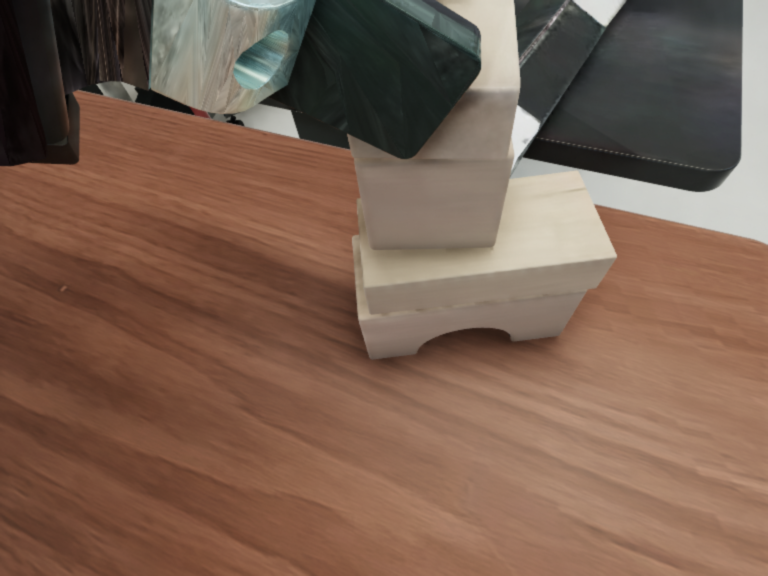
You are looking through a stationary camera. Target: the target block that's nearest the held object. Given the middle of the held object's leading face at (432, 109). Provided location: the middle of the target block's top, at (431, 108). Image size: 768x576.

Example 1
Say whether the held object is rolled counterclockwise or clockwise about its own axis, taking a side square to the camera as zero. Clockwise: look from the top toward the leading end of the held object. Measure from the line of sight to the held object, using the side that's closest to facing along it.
clockwise

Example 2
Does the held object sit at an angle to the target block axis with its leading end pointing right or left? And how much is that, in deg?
0 deg

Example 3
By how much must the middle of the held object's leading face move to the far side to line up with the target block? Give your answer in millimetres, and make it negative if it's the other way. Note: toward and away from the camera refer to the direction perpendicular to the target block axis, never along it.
0.5

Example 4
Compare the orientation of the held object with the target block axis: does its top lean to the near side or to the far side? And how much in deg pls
0 deg

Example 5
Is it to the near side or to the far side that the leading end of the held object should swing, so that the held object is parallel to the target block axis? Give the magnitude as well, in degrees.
0 deg

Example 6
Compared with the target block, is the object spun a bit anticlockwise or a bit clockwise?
clockwise

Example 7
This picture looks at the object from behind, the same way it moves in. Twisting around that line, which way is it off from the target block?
Clockwise.

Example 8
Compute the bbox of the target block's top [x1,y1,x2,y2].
[352, 62, 517, 162]

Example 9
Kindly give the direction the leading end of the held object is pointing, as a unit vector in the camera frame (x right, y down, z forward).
[0.09, 0.51, 0.85]

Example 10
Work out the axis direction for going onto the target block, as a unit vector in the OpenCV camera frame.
[0.09, 0.52, 0.85]

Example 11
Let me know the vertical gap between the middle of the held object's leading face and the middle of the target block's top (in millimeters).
0.2

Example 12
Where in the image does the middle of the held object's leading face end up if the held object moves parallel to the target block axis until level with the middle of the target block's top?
(432, 110)
